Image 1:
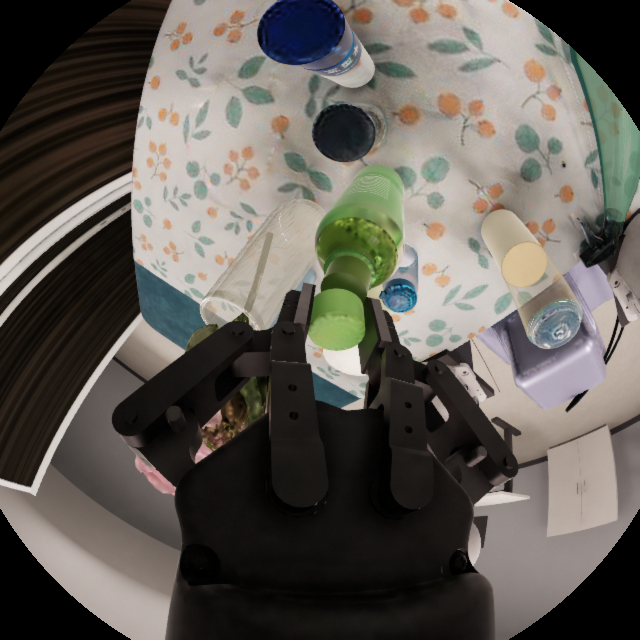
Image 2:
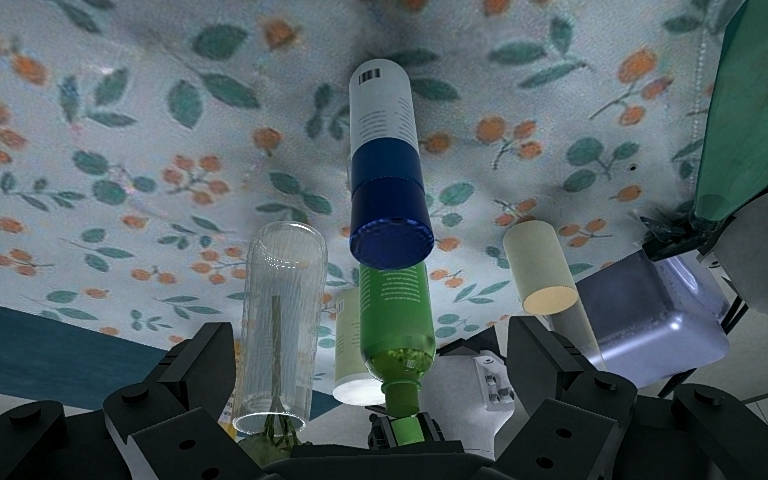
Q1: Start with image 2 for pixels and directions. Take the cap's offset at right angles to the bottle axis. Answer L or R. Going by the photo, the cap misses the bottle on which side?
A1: L
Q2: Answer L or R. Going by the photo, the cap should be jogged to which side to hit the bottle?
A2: R
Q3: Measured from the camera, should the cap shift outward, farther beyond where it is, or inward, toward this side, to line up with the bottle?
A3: Inward
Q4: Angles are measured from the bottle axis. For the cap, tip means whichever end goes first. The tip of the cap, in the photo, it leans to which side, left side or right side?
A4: left
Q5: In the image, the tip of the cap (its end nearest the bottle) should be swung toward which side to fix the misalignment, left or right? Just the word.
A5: right
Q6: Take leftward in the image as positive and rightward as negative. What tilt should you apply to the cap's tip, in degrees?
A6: -14°
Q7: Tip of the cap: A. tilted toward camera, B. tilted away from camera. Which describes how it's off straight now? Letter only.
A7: A
